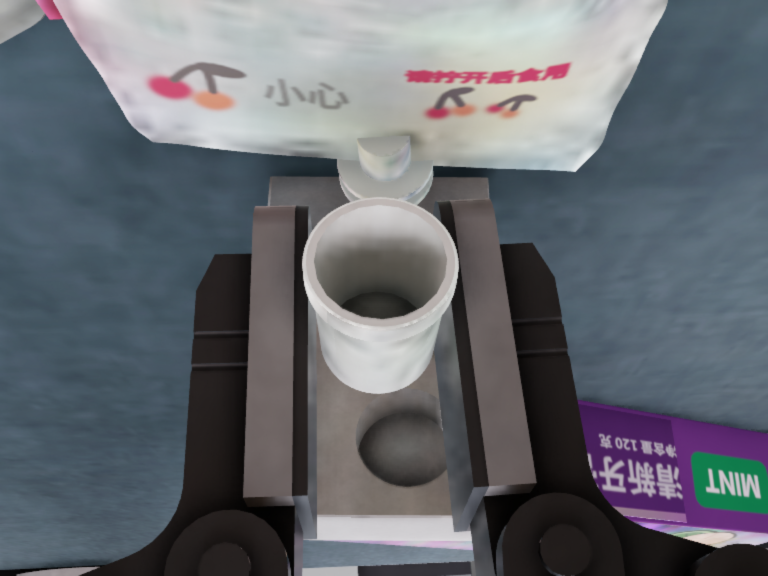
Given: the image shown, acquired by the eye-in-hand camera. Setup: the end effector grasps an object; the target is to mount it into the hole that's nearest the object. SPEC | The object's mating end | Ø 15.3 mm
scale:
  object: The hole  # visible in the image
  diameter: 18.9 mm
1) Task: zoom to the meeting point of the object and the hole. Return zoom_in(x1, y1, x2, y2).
zoom_in(120, 166, 530, 576)
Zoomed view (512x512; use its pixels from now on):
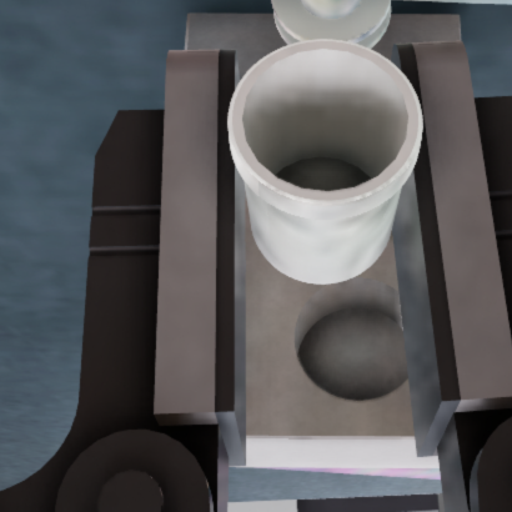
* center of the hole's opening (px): (358, 337)
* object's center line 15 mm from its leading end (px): (324, 155)
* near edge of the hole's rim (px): (356, 400)
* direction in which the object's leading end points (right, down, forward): [-0.02, 0.49, 0.87]
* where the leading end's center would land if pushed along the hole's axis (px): (323, 370)
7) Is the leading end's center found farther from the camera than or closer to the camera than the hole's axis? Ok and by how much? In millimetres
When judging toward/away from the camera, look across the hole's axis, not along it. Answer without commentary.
5.2 mm closer
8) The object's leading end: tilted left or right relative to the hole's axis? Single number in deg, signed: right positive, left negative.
-1
